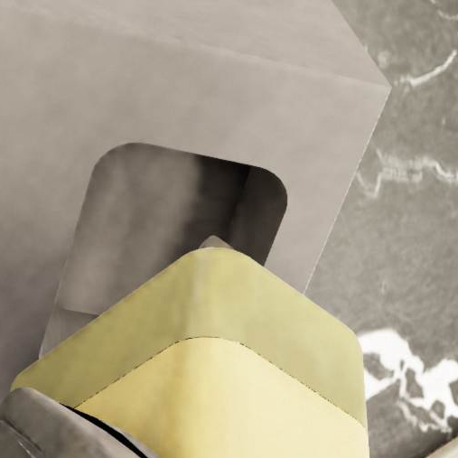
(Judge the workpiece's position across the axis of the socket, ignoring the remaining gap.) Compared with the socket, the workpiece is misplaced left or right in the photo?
Right
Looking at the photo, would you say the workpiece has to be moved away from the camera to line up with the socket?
Yes
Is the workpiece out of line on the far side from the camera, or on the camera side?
On the camera side, 6.1 mm.
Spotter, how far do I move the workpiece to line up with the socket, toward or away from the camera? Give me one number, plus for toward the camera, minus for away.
-6.1 mm
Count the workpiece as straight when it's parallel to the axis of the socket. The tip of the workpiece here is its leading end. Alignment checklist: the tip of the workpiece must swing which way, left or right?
left
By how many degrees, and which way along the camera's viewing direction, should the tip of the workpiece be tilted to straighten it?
11° away from the camera
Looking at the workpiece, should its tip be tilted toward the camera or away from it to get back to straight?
away
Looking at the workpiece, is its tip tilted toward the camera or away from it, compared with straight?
toward
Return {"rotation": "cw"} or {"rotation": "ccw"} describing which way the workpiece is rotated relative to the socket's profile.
{"rotation": "cw"}
